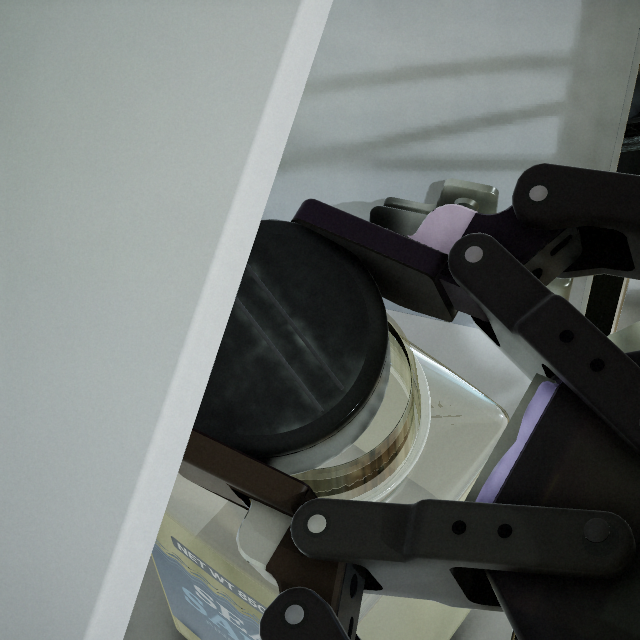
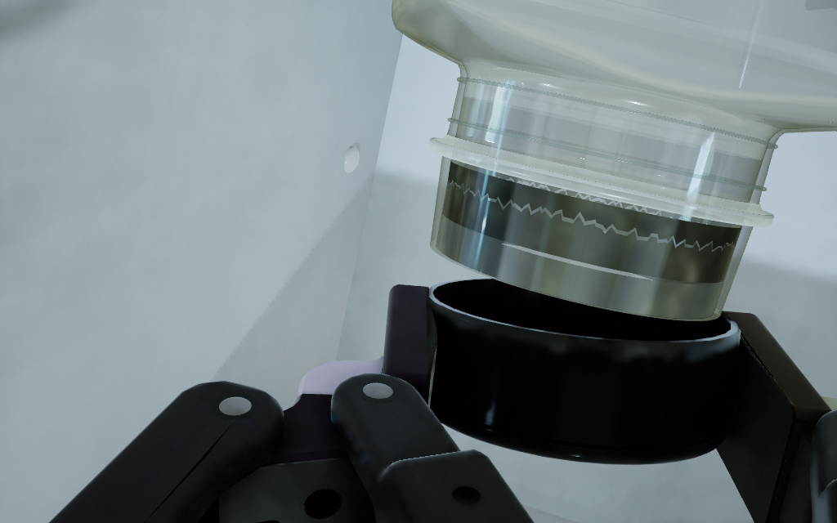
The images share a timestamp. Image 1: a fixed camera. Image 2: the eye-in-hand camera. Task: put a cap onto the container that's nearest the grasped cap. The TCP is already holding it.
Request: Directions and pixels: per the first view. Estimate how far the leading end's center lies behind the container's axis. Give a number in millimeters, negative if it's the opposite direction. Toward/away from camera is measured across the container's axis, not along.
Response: +1.7
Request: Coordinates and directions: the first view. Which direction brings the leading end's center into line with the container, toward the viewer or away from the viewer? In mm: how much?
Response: 1.7 mm toward
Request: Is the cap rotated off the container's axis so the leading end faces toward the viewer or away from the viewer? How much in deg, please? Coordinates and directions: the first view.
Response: 7° away
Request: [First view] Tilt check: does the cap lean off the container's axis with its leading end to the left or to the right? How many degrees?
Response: 3° right
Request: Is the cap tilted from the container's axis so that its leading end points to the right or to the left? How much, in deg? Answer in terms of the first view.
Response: 3° right
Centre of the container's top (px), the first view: (311, 377)
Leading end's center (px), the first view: (270, 362)
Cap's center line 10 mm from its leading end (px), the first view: (265, 347)
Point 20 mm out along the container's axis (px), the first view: (308, 336)
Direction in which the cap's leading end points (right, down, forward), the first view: [0.07, 0.36, 0.93]
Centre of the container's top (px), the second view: (572, 275)
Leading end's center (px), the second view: (578, 305)
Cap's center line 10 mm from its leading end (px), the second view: (572, 360)
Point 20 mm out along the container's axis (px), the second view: (544, 388)
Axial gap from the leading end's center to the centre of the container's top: 6.2 mm
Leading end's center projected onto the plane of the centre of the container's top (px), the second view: (586, 271)
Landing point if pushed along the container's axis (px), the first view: (272, 374)
